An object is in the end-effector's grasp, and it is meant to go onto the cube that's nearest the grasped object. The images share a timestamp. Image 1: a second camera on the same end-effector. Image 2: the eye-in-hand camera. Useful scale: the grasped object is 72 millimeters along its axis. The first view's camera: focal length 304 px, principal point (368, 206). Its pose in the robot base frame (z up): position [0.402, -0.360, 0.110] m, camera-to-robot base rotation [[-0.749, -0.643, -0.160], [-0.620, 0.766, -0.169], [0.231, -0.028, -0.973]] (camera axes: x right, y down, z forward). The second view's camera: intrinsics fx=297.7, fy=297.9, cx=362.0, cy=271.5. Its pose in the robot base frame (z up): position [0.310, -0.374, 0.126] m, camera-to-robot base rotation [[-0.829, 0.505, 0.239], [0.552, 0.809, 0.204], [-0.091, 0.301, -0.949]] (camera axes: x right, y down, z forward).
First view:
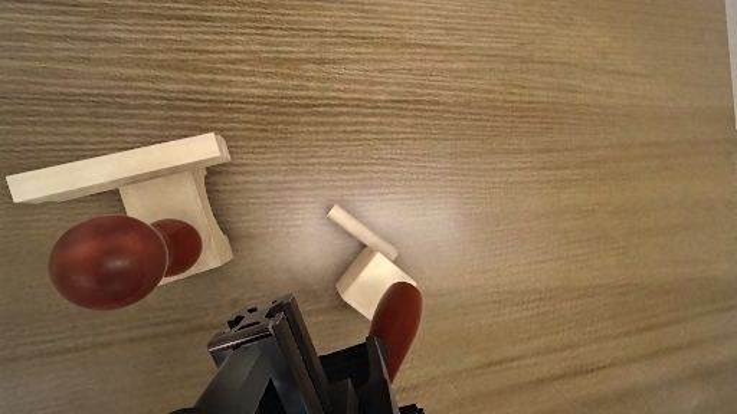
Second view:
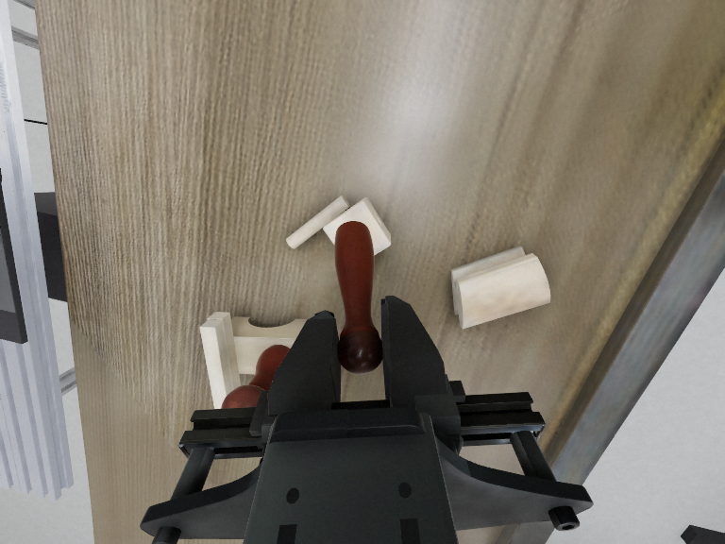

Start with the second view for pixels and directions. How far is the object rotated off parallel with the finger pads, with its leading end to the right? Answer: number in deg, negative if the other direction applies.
-2

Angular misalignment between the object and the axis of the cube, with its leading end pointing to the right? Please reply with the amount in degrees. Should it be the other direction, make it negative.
-8

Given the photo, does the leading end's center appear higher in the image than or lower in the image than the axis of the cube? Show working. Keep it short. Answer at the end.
Leading end at (352, 232), cube at (356, 236)
Gap along the axis ≈ 19.4 mm
Pushed straight on, it lands at (356, 226)
Its miss has a component of 9.6 px toward the top of the picture
Scale that way ≈ 1.73 px/mm
Offset = 9.6 / 1.73 = 5.5 mm
=> Higher

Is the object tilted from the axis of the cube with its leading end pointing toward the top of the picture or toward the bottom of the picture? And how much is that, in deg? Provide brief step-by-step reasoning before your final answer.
Leading end at (352, 232)
50 mm back along its center line: (358, 319)
If it were straight, that would be at (335, 258)
The difference has a component of 69.7 px toward the bottom of the picture
At about 2.47 px/mm, that's 69.7 / 2.47 = 28.2 mm
Its back end leans asin(28.2 / 50) = 34° that way, so its leading end points toward the top of the picture
=> 34° up

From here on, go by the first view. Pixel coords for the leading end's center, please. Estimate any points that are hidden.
(404, 297)

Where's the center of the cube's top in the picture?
(381, 291)

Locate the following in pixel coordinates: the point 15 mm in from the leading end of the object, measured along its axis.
(397, 317)

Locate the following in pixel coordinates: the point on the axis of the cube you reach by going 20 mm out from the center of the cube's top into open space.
(393, 301)

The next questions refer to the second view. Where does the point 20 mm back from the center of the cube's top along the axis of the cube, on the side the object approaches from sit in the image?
(352, 243)

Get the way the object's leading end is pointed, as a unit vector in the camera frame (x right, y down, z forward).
[-0.07, -0.79, 0.61]

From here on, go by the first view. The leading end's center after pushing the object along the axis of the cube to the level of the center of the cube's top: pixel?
(391, 287)

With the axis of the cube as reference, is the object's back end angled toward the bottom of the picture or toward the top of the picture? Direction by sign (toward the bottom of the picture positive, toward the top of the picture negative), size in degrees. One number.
17
